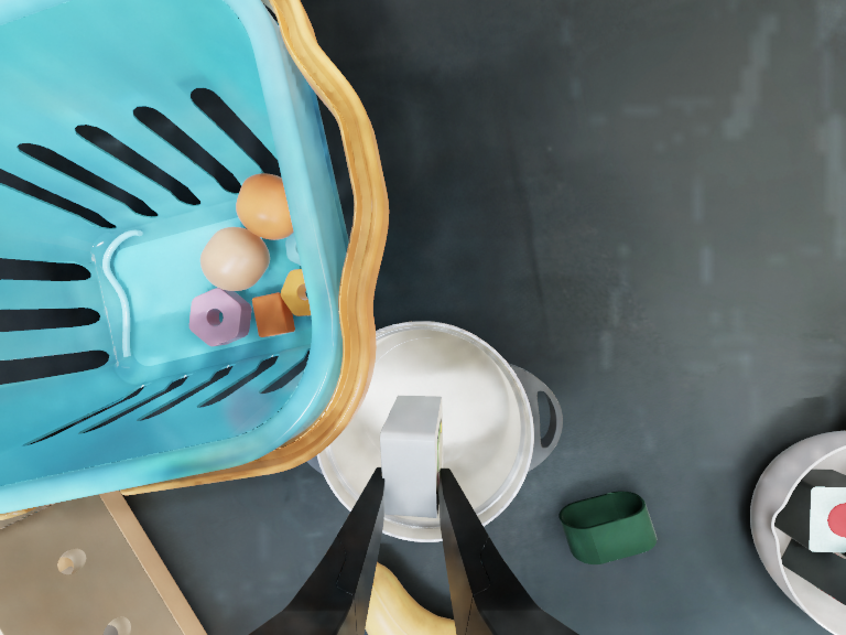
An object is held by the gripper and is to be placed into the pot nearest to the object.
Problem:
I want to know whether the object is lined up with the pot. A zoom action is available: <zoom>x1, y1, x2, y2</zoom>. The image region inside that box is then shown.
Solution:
<zoom>280, 210, 650, 580</zoom>
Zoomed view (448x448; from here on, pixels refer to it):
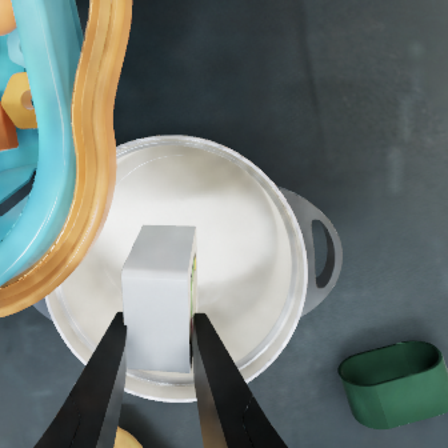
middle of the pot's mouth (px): [170, 269]
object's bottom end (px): [171, 265]
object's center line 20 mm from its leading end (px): [163, 295]
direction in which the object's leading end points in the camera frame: [0.13, -0.21, 0.97]
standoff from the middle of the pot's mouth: 9.8 mm
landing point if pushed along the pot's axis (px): [173, 257]
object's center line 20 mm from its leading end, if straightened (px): [165, 284]
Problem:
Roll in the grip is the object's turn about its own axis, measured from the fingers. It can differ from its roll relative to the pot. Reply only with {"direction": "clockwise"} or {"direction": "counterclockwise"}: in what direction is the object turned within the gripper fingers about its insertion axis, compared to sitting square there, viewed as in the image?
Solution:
{"direction": "counterclockwise"}
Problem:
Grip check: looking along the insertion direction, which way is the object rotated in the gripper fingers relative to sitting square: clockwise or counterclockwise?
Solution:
Counterclockwise
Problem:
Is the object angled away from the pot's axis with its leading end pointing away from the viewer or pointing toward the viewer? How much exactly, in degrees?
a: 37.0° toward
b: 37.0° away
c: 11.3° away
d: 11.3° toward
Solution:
d
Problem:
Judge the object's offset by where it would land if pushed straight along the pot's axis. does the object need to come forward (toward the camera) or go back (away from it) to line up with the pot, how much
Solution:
back, 5.3 mm
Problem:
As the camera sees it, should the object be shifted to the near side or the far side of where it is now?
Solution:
the far side
